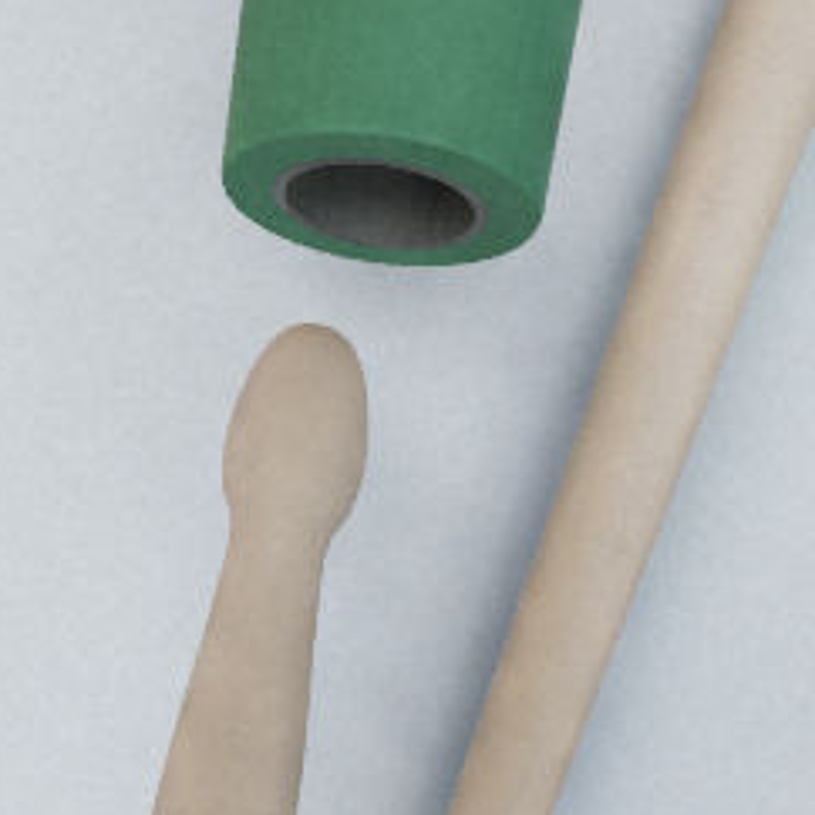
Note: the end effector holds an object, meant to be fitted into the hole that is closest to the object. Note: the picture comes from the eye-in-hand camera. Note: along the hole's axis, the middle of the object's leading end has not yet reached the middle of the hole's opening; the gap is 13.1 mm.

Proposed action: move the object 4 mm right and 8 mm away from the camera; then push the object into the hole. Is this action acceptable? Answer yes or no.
No. Tilt the object's rear end 3° right, pivoting on its leading end. Then make that move, and guide it straight in.
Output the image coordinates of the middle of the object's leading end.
(319, 328)
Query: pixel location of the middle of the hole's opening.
(379, 206)
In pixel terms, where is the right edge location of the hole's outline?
(475, 221)
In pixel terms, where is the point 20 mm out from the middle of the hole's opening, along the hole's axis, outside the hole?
(344, 437)
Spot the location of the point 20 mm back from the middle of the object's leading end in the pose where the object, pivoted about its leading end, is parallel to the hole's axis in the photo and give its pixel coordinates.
(285, 561)
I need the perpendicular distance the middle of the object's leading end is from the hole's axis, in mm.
9
